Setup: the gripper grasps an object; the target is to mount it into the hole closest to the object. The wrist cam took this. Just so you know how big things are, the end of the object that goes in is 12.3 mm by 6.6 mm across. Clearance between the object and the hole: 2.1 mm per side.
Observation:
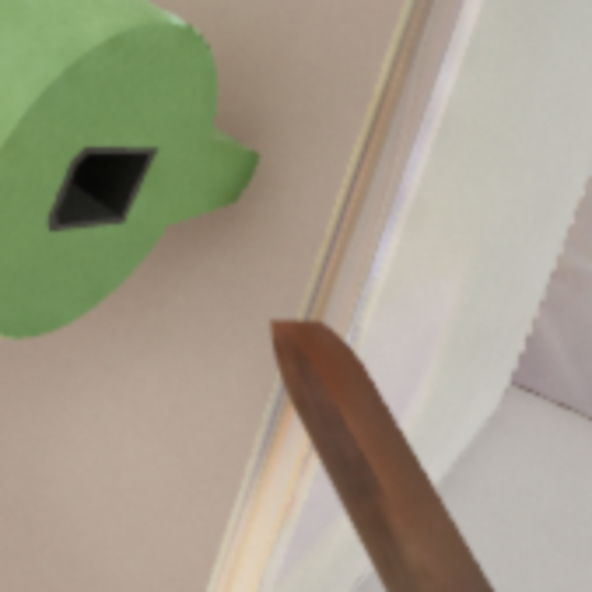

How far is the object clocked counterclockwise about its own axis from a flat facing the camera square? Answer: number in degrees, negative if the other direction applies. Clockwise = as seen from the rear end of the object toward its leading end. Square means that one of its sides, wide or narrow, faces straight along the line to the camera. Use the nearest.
30

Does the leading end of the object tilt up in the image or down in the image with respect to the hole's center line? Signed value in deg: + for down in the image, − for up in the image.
-27

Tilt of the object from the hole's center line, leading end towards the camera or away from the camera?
away
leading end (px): (294, 320)
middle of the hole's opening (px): (102, 188)
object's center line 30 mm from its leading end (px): (405, 530)
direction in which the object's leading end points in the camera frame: [-0.46, -0.81, 0.36]
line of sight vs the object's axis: 72°
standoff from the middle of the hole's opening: 33.9 mm
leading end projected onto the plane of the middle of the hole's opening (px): (102, 188)
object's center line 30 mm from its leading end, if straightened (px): (493, 450)
